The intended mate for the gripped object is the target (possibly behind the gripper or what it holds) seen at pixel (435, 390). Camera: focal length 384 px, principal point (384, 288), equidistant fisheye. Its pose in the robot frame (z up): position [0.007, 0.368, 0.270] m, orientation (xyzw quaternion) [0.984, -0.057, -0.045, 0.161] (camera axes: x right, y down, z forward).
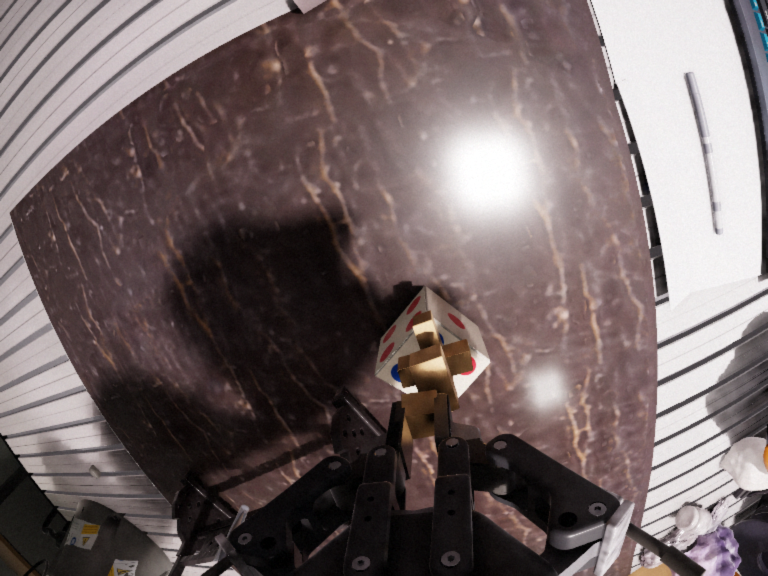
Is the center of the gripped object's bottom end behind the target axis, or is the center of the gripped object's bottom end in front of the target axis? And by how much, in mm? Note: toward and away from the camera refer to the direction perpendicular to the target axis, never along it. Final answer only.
3.8 mm behind
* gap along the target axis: 5.7 mm
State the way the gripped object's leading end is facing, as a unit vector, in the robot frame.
[0.00, 0.26, -0.97]
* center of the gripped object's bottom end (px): (422, 403)
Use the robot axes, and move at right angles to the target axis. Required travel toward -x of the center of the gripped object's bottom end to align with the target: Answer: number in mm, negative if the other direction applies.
-6.9
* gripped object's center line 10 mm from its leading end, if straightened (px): (423, 414)
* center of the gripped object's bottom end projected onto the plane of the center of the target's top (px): (422, 396)
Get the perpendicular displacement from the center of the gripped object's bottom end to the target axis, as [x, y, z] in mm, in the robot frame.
[6.9, 3.6, 0.0]
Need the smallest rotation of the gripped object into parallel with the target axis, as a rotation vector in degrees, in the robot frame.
[-15, 0, 0]
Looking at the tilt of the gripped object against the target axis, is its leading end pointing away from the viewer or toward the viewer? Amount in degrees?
15 degrees toward
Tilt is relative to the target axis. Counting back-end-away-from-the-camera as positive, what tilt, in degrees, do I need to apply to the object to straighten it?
-15 degrees
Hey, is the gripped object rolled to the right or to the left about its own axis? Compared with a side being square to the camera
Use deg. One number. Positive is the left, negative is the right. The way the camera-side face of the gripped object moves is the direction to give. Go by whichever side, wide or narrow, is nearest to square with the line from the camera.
11
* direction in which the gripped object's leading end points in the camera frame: [0.03, -0.55, 0.83]
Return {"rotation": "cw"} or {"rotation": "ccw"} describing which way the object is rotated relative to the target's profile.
{"rotation": "cw"}
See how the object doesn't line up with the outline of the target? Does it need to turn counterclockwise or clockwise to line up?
counterclockwise
